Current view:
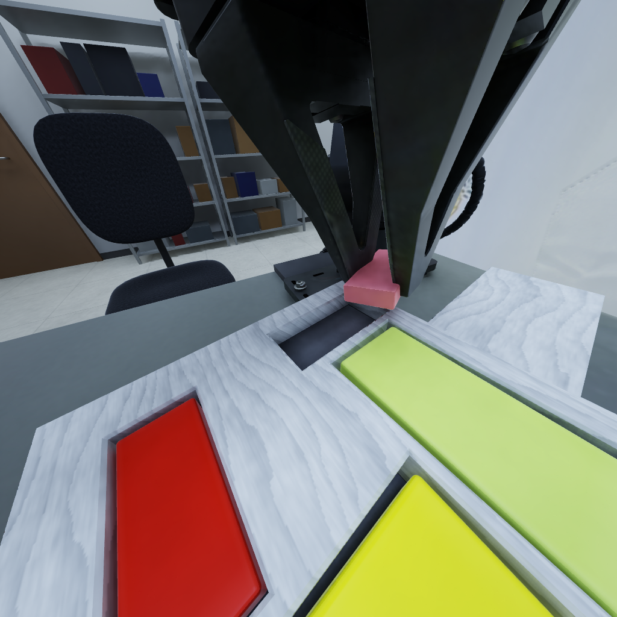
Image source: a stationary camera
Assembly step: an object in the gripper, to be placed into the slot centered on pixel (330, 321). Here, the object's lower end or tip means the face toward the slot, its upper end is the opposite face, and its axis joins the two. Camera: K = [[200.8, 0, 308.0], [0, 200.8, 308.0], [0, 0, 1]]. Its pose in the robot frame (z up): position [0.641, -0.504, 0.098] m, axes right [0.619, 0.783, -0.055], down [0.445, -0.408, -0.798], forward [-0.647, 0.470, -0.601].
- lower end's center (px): [384, 281]
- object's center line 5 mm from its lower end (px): [384, 271]
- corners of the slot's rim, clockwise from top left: [267, 334], [349, 290], [388, 310], [301, 371]
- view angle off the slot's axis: 49°
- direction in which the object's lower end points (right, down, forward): [0.15, 0.84, 0.53]
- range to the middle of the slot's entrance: 8.2 cm
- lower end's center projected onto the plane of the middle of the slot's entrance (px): [381, 295]
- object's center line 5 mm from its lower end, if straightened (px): [385, 271]
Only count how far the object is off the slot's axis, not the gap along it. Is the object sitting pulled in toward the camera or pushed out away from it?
Pushed out away from the camera, 23.1 mm.
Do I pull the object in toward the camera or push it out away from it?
Pull it in toward the camera, 23.1 mm.
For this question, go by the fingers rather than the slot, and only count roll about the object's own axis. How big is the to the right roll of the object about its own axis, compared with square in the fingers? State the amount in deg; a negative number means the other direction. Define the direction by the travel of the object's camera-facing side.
10
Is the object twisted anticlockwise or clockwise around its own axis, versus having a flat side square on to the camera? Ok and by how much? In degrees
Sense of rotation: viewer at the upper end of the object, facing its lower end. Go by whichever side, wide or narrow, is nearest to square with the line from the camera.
clockwise, 15°
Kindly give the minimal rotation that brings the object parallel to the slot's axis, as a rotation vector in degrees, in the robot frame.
[-1, 7, 0]
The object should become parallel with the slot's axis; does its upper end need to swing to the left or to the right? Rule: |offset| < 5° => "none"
right
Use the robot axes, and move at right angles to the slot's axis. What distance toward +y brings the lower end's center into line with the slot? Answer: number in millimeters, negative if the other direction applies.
-30.4
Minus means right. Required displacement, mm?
19.9 mm
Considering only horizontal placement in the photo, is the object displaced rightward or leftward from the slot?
It's displaced rightward.
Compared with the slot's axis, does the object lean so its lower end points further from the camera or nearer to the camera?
nearer
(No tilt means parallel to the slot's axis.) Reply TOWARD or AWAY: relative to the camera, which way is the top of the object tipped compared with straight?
AWAY
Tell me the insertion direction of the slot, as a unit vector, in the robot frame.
[0.00, 0.00, -1.00]
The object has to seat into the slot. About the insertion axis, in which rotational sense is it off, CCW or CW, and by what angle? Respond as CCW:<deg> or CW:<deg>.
CCW:19
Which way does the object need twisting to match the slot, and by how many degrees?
Clockwise, 19°
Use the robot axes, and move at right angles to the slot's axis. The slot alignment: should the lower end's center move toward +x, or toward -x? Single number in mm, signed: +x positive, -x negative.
-2.1
